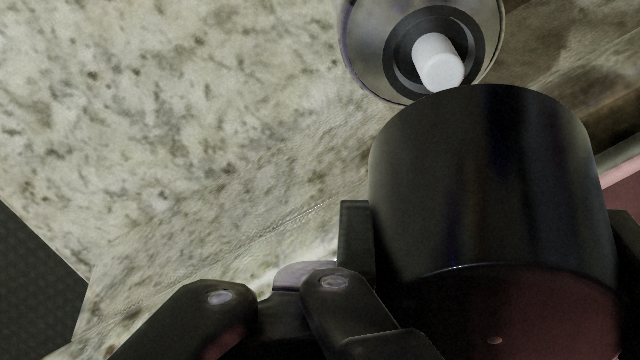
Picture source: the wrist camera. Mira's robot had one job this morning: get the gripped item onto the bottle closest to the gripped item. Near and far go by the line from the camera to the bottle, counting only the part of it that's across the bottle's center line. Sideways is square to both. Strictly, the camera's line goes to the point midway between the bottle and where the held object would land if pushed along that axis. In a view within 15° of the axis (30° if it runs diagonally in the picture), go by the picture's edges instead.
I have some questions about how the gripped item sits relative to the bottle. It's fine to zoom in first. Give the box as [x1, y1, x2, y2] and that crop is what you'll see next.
[310, 0, 630, 320]
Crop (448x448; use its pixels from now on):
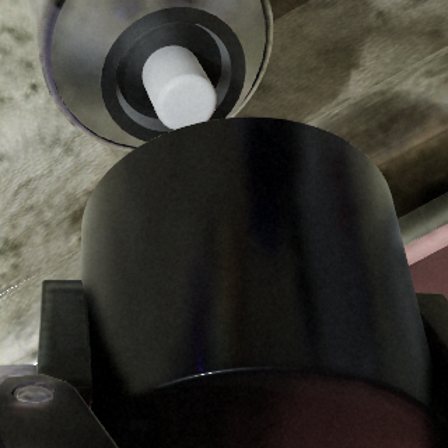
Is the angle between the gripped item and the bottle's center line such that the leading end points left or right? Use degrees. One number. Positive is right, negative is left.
14
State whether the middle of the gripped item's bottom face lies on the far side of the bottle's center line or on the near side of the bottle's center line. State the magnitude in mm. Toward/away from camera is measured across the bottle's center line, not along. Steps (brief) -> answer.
Leading end at (233, 231), bottle at (187, 105)
Gap along the axis ≈ 33.8 mm
Pushed straight on, it lands at (191, 145)
Its miss has a component of 37.3 px to the far side
Scale that way ≈ 4.52 px/mm
Offset = 37.3 / 4.52 = 8.3 mm
Answer: 8.3 mm to the far side
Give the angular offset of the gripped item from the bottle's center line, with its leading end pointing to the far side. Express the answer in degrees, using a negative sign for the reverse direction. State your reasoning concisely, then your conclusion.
Leading end at (233, 231)
30 mm back along its center line: (248, 377)
If it were straight, that would be at (284, 336)
The difference has a component of 29.9 px to the far side
At about 5.23 px/mm, that's 29.9 / 5.23 = 5.7 mm
Its rear end leans asin(5.7 / 30) = 11° that way, so its leading end points to the near side
Answer: -11
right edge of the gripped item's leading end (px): (389, 188)
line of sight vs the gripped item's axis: 47°
